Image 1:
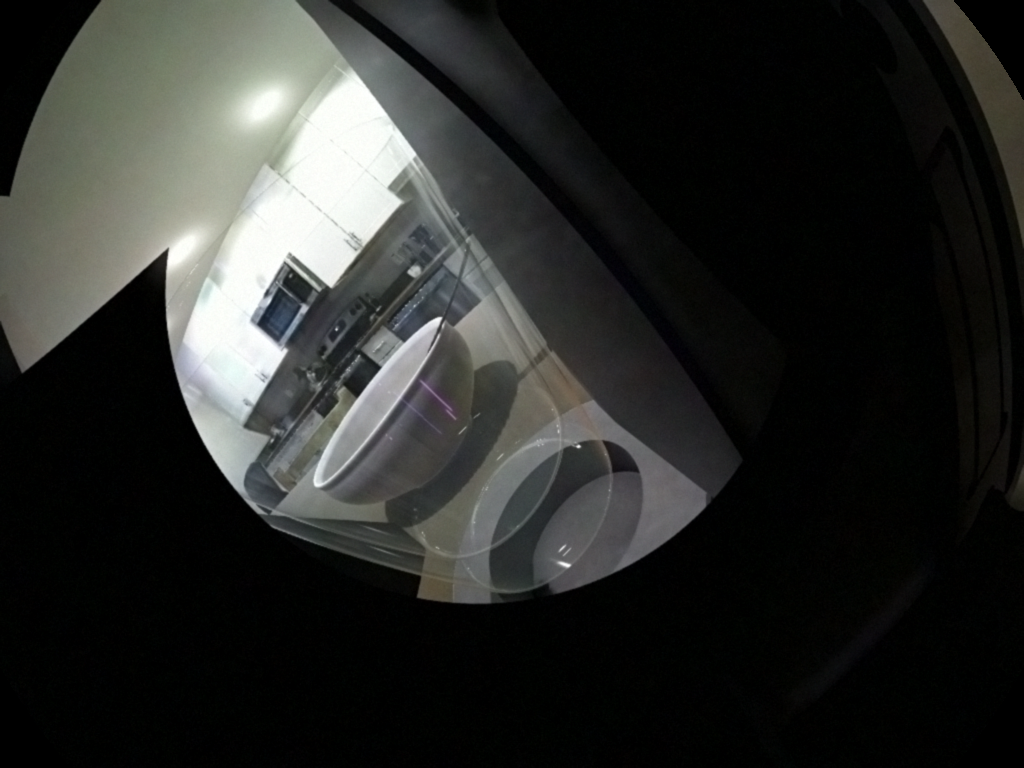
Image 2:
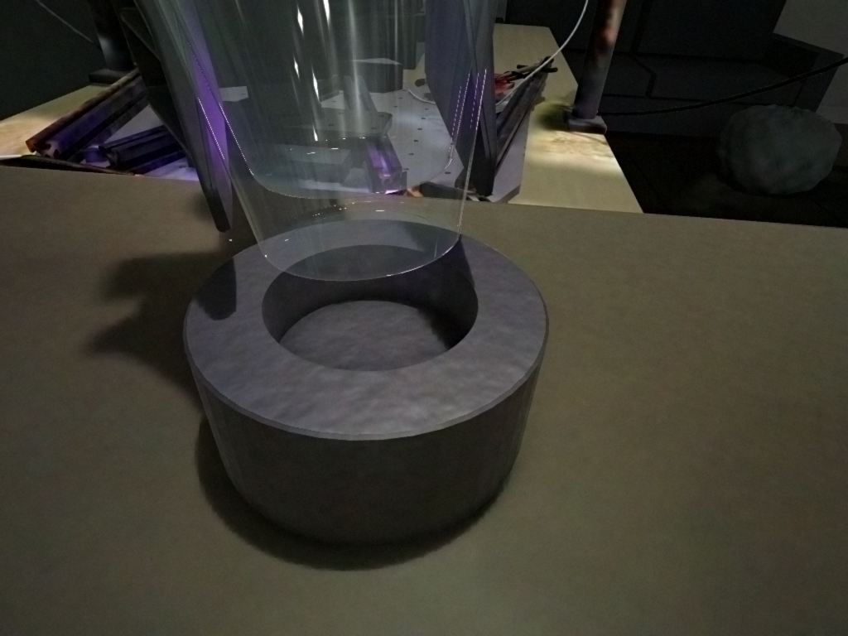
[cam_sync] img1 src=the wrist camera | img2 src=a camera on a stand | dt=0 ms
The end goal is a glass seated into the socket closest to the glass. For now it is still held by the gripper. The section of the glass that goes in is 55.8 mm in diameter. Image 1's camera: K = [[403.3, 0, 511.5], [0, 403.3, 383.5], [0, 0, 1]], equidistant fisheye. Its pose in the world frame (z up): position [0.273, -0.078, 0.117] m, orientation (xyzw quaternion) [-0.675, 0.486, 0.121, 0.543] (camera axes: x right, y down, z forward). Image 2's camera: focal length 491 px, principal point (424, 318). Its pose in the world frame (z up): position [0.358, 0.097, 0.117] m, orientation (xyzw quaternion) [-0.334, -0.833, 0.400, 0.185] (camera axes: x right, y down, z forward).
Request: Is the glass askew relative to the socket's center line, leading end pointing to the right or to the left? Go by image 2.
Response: right
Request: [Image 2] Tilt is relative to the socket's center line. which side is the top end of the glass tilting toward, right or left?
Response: left
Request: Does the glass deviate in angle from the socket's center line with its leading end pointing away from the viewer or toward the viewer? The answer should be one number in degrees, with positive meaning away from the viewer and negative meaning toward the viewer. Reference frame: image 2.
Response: -7
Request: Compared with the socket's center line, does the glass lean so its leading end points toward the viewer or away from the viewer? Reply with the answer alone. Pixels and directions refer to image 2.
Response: toward
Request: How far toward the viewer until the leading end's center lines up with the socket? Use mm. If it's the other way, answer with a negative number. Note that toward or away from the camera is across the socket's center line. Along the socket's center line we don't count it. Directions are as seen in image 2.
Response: +4.5
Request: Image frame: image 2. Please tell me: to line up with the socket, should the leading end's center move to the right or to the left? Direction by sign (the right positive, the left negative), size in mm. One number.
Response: +1.9
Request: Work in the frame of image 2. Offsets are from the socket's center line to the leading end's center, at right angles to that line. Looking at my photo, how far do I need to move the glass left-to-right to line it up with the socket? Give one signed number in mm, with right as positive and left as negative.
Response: +1.9 mm
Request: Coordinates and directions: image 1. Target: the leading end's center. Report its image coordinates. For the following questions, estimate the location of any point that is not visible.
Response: (529, 503)
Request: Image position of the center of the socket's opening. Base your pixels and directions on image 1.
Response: (557, 520)
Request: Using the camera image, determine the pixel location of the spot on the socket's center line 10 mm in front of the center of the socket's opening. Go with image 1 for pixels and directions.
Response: (534, 505)
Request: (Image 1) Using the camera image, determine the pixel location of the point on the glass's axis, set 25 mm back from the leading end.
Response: (463, 454)
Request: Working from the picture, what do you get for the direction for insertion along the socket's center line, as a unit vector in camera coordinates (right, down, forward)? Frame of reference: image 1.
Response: [0.69, 0.61, 0.38]
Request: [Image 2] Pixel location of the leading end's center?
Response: (362, 238)
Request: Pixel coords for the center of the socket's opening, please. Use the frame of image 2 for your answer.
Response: (372, 297)
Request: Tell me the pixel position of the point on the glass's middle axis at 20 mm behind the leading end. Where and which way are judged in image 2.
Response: (353, 158)
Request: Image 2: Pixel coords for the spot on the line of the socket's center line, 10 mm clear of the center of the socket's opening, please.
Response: (371, 265)
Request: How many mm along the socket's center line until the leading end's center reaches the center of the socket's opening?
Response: 15.2 mm
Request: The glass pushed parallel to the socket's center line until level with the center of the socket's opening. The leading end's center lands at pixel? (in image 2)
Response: (364, 287)
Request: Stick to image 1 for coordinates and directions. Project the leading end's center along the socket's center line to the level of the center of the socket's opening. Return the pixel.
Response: (565, 528)
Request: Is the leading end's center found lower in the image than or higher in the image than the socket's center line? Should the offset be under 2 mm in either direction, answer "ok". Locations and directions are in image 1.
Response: ok
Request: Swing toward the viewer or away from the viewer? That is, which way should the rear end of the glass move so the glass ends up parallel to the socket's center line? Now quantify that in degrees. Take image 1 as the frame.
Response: away, 8°
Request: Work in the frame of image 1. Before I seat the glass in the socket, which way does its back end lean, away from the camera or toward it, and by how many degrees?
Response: Toward the camera, by 8 degrees.
